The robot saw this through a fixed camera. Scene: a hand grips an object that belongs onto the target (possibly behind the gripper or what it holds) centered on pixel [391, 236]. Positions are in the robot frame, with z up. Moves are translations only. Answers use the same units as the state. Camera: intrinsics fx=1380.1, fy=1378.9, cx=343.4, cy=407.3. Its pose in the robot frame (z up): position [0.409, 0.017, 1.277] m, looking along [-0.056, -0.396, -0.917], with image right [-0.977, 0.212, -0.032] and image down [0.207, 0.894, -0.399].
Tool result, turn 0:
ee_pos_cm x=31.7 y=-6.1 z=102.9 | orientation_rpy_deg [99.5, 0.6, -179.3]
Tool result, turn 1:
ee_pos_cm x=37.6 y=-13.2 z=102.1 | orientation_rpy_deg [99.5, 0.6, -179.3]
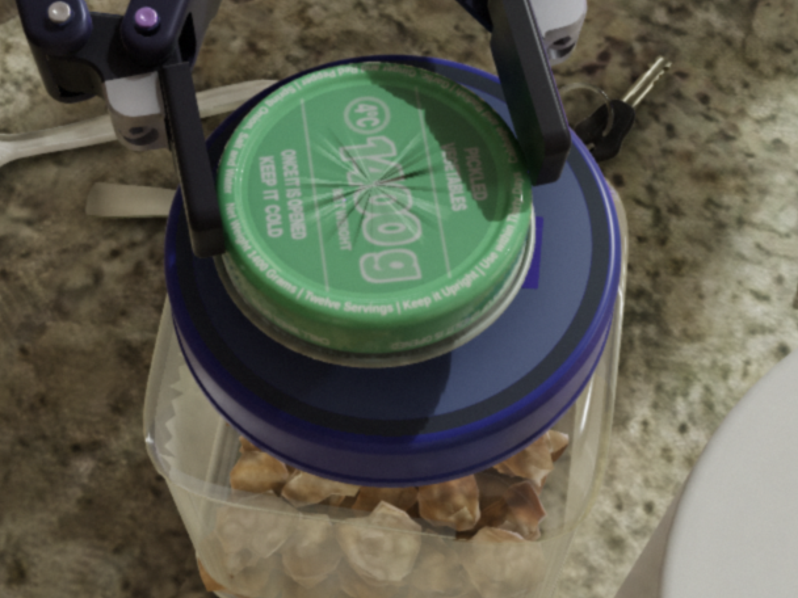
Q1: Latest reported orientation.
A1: [99.5, 0.6, -179.3]
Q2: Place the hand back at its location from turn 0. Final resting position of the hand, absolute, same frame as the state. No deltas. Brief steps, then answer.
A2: Now at x=37.6 y=-13.2 z=102.1
Move by x=-5.9 y=7.1 z=0.8
x: 37.6 - 5.9 = 31.7
y: -13.2 + 7.1 = -6.1
z: 102.1 + 0.8 = 102.9
=> x=31.7 y=-6.1 z=102.9
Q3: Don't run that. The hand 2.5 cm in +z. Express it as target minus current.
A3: x=0.0 y=0.0 z=2.5
